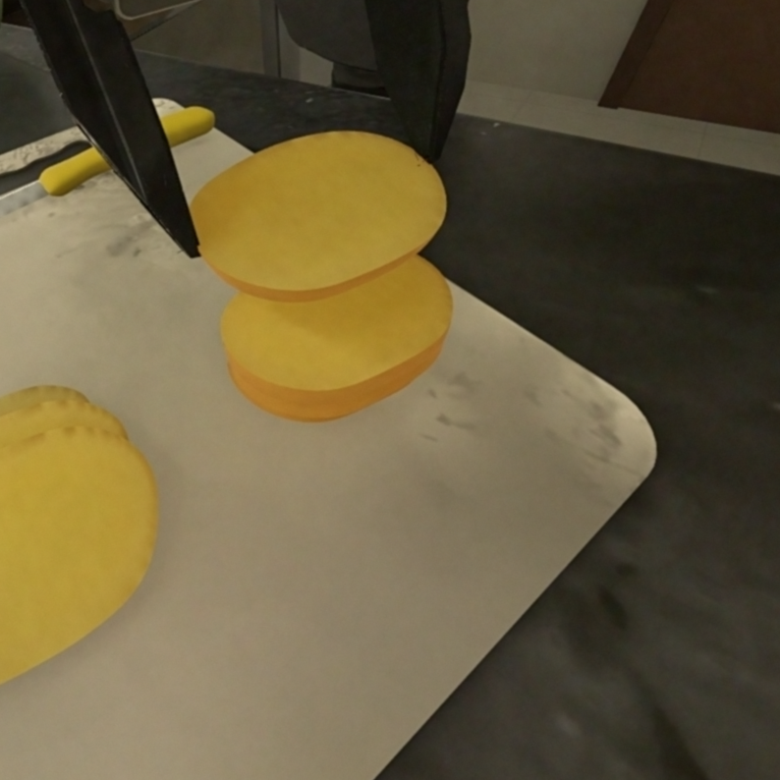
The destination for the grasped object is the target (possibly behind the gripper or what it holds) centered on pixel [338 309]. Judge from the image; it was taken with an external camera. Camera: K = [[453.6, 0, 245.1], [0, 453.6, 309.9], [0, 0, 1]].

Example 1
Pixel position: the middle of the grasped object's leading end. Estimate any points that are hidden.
[316, 217]
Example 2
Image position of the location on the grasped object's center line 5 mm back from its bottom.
[319, 203]
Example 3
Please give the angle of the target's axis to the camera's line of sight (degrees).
41 degrees
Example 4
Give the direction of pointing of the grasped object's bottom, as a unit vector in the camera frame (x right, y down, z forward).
[0.02, 0.54, 0.84]
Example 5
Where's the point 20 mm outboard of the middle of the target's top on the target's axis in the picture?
[342, 261]
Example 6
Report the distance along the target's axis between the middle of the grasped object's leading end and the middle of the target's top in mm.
26 mm
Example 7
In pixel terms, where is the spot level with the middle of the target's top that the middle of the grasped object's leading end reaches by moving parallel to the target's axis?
[315, 282]
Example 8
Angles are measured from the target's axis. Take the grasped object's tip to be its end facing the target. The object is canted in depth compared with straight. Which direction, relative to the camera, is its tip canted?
Away from the camera
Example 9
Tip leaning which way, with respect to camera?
Away from the camera.
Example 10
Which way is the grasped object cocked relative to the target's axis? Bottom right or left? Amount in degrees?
Left, 6 degrees
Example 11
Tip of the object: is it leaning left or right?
Left.
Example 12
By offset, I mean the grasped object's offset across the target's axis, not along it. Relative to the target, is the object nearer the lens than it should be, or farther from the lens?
Farther
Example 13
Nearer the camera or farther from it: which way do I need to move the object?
Nearer the camera.
